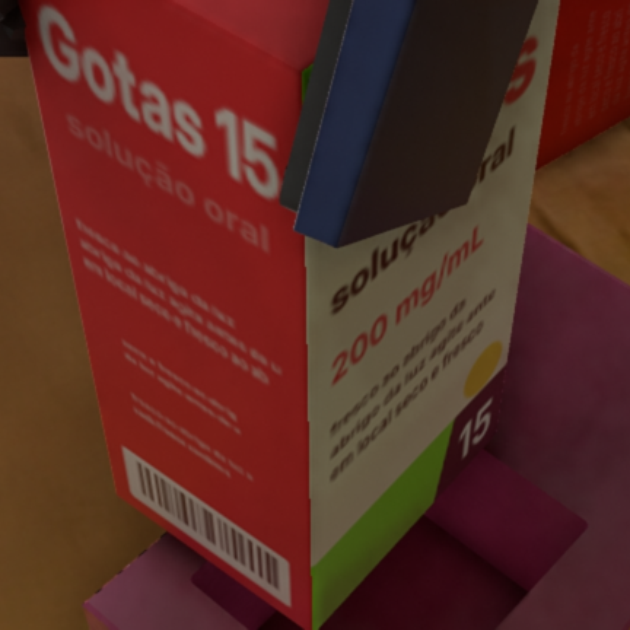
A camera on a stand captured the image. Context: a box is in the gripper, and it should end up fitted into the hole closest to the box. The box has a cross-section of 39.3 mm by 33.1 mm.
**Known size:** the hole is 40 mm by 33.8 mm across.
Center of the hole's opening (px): (394, 551)
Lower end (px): (312, 463)
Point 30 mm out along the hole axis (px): (395, 413)
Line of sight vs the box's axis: 35 deg
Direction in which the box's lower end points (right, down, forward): [-0.09, 0.66, 0.75]
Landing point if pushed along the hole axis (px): (312, 470)

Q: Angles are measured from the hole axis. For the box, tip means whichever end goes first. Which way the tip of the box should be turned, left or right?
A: It should be turned to the right.

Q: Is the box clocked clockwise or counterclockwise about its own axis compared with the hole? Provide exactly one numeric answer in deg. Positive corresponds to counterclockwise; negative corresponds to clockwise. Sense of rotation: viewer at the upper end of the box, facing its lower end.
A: 4

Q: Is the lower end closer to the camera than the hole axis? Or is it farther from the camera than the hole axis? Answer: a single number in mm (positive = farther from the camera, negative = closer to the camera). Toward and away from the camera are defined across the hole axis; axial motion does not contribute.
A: 13.1

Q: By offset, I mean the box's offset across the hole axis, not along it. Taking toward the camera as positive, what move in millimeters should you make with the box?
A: 13.1 mm

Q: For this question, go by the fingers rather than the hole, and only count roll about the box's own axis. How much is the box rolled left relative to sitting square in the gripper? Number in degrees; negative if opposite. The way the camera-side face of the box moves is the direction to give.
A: 8

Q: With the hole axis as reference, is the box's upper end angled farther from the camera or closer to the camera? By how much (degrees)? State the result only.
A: Farther, 1 deg

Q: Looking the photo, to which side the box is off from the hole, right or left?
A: Left
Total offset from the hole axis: 16.6 mm
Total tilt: 2 deg
